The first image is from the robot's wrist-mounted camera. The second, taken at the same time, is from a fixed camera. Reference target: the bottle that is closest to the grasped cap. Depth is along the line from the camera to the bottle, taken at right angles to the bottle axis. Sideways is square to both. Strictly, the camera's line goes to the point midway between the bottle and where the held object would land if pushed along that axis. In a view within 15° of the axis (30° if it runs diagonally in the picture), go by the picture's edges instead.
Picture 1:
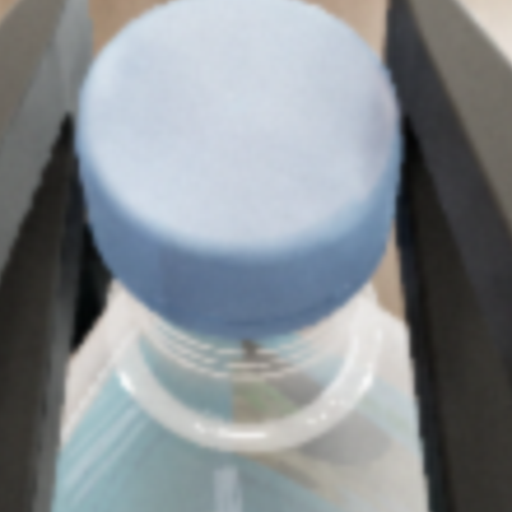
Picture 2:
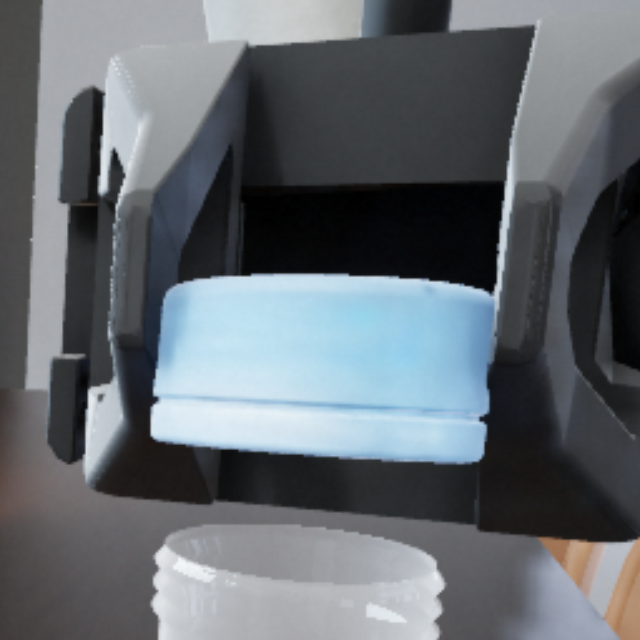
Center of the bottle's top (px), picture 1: (240, 235)
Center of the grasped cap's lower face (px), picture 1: (238, 196)
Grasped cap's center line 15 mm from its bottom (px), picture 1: (236, 112)
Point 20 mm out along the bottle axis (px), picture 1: (238, 118)
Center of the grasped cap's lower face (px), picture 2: (308, 449)
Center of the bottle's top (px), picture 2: (295, 556)
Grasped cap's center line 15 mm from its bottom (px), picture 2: (323, 297)
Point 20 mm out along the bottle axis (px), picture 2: (313, 354)
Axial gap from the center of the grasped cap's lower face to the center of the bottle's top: 10.4 mm
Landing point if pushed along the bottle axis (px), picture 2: (298, 551)
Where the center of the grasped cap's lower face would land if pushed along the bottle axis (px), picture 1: (239, 254)

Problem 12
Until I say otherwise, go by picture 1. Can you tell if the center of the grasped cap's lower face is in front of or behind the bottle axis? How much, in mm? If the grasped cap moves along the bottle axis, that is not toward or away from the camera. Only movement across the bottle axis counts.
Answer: In front, 2.3 mm

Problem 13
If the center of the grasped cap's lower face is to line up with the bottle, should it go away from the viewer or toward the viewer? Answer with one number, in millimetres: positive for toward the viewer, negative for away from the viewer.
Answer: -2.3

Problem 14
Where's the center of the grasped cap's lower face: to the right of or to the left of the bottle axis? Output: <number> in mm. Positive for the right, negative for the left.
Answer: -0.1

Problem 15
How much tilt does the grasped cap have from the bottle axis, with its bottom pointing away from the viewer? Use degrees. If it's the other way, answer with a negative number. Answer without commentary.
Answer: 5

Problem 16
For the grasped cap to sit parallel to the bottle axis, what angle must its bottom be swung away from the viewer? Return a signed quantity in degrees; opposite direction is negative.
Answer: -5

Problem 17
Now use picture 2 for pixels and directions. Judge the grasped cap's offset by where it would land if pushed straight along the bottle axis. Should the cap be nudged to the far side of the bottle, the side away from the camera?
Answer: No

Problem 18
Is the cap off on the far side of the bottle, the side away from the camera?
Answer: Yes
